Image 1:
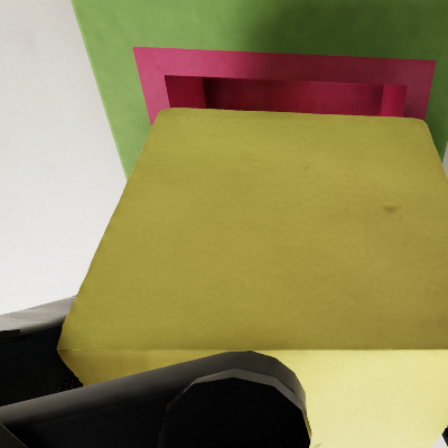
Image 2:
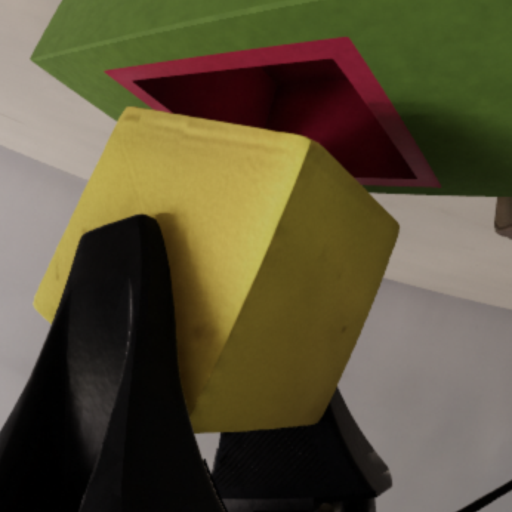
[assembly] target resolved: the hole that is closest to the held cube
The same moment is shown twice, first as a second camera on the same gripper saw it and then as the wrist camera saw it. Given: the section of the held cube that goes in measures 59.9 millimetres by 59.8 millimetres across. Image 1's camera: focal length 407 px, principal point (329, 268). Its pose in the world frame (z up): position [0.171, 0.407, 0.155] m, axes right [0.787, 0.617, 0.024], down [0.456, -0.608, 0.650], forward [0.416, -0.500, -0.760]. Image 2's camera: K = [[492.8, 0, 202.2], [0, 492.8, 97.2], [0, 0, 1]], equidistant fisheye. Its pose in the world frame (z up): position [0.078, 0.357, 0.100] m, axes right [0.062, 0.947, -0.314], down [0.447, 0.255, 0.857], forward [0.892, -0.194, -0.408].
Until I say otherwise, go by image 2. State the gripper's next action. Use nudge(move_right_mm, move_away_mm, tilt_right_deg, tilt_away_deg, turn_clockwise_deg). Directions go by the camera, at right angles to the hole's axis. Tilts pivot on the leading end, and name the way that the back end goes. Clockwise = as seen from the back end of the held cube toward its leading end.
nudge(0.2, -2.8, 6, -7, -1)
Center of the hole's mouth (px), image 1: (289, 188)
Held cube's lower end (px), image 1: (294, 212)
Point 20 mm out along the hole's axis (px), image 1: (285, 227)
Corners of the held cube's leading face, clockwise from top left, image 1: (158, 106), (425, 117), (382, 280), (203, 278)
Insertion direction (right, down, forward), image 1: [-0.02, -0.65, 0.76]
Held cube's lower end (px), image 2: (268, 168)
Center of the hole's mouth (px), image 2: (280, 132)
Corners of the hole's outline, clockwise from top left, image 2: (131, 80), (332, 57), (418, 179), (251, 173)
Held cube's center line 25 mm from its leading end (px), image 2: (232, 255)
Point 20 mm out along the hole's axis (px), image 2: (259, 201)
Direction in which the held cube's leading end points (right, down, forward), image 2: [0.40, -0.87, 0.28]
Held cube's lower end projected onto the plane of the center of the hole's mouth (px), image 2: (278, 135)
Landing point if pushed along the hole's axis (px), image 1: (296, 194)
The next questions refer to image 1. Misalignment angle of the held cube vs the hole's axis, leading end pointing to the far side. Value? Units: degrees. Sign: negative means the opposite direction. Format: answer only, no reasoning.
-8
